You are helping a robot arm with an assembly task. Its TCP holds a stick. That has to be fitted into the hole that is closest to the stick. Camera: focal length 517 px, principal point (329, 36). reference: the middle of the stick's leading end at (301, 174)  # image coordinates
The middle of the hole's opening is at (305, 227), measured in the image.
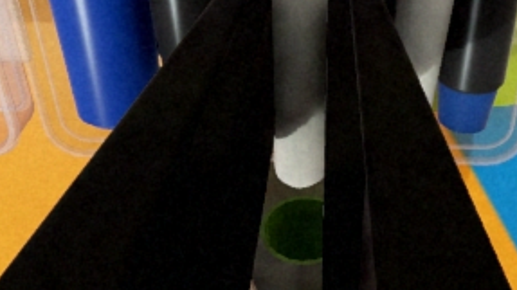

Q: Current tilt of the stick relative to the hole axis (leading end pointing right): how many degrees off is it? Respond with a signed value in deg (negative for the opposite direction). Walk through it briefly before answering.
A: Leading end at (301, 174)
20 mm back along its center line: (301, 61)
If it were straight, that would be at (300, 65)
The difference has a component of 0.3 px right
At about 6.84 px/mm, that's 0.3 / 6.84 = 0.0 mm
Its rear end leans asin(0.0 / 20) = 0° that way
Answer: 0

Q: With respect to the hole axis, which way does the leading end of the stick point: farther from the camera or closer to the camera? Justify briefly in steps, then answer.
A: Leading end at (301, 174)
20 mm back along its center line: (301, 61)
If it were straight, that would be at (300, 65)
The difference has a component of 4.2 px farther from the camera
At about 3.25 px/mm, that's 4.2 / 3.25 = 1.3 mm
Its rear end leans asin(1.3 / 20) = 4° that way, so its leading end points closer to the camera
Answer: Closer

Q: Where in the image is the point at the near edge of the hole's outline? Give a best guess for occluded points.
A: (305, 260)

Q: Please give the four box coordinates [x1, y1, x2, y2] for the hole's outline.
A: [264, 199, 345, 260]

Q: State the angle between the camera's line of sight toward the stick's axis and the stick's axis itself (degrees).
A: 53 degrees

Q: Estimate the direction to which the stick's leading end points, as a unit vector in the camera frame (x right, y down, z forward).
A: [-0.02, 0.93, 0.37]

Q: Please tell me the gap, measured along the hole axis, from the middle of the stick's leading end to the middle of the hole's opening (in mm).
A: 11.1 mm

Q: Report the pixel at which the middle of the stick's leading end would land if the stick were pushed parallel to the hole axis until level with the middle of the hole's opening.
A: (301, 225)
